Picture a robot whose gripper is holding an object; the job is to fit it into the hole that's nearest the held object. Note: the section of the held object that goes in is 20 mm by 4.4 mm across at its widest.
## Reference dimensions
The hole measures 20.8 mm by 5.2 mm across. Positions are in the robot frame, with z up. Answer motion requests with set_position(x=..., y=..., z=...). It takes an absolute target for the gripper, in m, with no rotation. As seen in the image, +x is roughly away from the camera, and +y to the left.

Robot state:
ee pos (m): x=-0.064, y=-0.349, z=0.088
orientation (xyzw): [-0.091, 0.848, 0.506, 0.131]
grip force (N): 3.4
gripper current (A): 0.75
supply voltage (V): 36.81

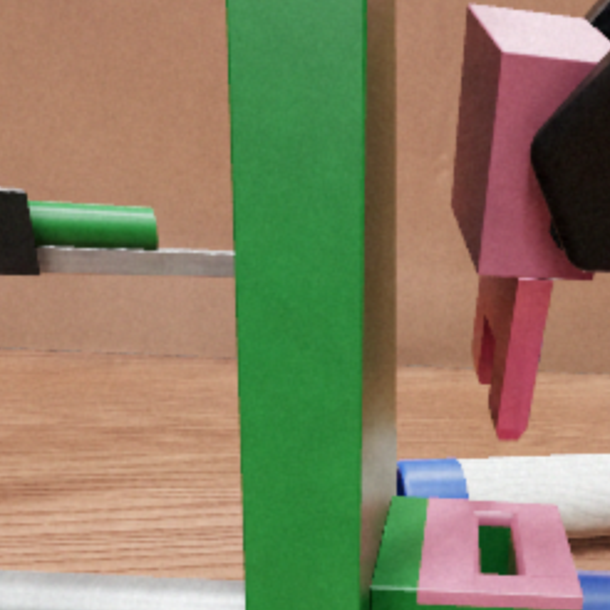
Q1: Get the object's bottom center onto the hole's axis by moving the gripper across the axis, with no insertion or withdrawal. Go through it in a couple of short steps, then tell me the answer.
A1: Now at x=-0.064, y=-0.349, z=0.088
Move by x=-0.013, y=-0.001, z=0.000
x: -0.064 - 0.013 = -0.077
y: -0.349 - 0.001 = -0.350
z: 0.088 + 0.000 = 0.088
Answer: set_position(x=-0.077, y=-0.350, z=0.088)
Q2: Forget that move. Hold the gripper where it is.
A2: set_position(x=-0.064, y=-0.349, z=0.088)
